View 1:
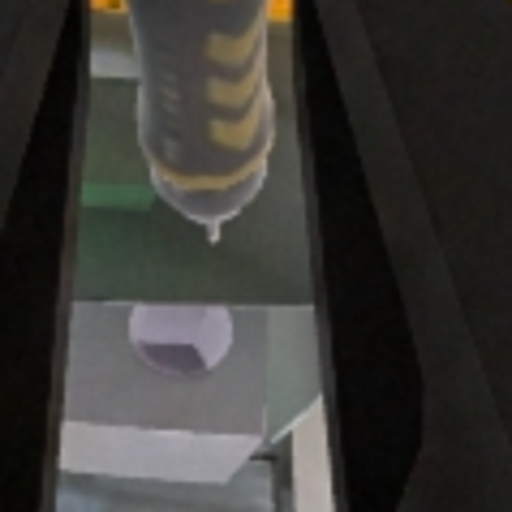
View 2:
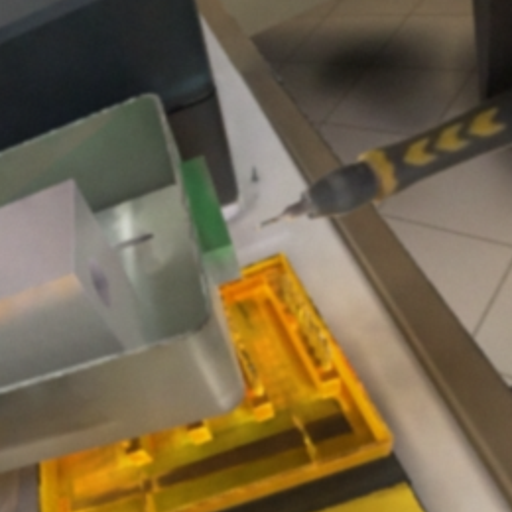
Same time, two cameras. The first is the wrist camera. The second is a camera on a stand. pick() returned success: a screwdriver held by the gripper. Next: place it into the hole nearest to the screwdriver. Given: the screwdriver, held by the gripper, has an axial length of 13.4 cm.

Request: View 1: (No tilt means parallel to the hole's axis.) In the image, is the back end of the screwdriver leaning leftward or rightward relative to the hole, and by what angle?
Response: Leftward, 8°

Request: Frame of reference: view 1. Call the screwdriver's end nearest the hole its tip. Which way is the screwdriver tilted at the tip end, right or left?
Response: Right

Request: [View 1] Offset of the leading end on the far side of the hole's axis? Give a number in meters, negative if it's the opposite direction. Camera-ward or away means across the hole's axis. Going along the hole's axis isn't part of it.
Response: 0.000
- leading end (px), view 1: [213, 237]
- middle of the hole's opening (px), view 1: [181, 328]
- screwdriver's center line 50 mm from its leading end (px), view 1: [203, 73]
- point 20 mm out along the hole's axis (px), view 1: [193, 297]
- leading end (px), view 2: [254, 228]
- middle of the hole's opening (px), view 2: [101, 283]
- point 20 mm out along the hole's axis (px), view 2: [160, 262]
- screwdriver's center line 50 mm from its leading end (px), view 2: [412, 161]
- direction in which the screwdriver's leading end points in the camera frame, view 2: [-0.92, 0.39, 0.05]
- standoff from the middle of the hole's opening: 0.050 m
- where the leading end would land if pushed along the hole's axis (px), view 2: [101, 283]
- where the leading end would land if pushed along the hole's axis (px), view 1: [179, 326]

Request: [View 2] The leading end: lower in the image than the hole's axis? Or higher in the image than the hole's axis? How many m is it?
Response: 0.000 m

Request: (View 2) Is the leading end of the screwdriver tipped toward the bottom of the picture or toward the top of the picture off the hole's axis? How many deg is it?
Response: down, 3°

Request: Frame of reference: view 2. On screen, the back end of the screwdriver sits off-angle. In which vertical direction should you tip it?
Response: Down
